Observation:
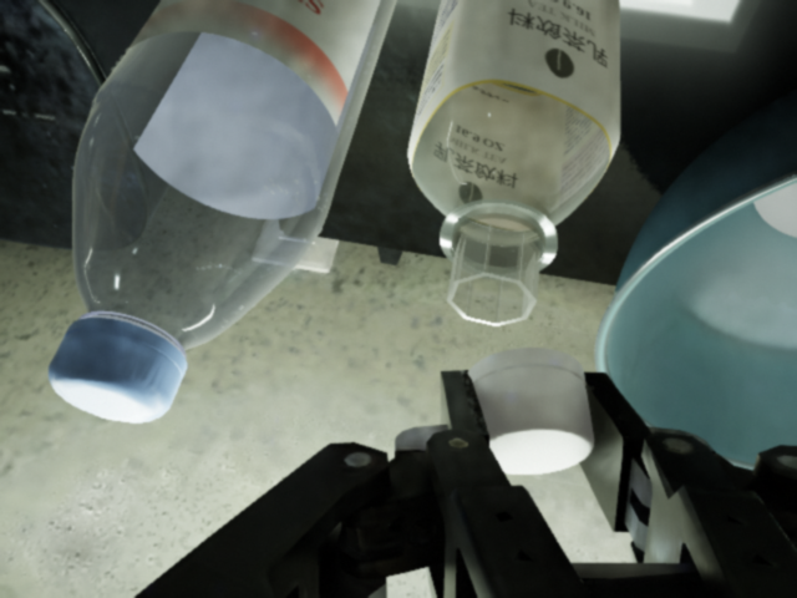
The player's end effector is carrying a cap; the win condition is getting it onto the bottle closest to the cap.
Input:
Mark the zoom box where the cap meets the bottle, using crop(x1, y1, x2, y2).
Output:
crop(360, 190, 670, 500)
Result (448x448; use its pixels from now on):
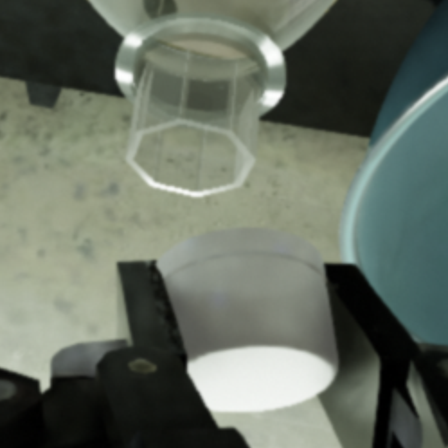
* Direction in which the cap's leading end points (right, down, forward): [0.01, -0.80, 0.60]
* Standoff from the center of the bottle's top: 20.2 mm
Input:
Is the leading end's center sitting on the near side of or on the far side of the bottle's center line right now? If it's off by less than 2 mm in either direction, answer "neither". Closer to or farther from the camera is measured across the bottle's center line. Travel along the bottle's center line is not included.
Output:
Far side
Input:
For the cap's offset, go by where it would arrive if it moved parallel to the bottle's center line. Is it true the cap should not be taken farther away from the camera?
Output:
Yes
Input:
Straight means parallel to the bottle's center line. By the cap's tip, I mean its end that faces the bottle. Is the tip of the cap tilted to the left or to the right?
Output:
The tip is tilted to the left.
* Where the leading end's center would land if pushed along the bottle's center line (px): (244, 175)
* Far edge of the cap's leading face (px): (231, 311)
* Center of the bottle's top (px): (189, 159)
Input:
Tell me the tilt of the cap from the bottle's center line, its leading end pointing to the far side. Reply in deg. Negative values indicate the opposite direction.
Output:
1
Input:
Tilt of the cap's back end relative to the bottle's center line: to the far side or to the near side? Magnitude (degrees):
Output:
1 degree to the near side
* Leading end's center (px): (236, 272)
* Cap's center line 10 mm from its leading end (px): (242, 324)
